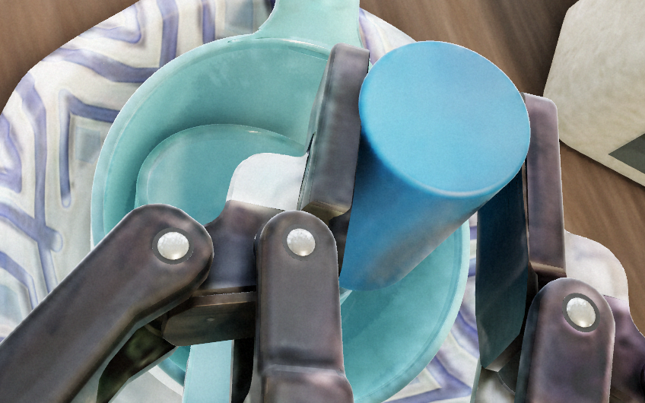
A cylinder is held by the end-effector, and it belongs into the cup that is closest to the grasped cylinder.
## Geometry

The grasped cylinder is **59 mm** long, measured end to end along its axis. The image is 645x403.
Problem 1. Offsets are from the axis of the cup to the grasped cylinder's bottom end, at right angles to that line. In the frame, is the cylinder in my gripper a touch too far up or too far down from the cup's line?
down
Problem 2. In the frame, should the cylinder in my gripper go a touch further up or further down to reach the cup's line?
up
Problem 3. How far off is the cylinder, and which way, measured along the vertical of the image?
3 mm toward the bottom
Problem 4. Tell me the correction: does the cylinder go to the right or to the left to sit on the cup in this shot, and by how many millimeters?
To the left, 15 millimeters
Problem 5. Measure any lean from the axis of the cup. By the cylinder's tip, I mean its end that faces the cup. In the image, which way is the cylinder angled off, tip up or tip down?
Tip down
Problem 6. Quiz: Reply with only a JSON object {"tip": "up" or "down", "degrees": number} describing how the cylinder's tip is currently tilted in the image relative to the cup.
{"tip": "down", "degrees": 5}
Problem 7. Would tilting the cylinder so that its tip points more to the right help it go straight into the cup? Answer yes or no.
no
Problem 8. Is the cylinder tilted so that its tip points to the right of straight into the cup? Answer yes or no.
yes
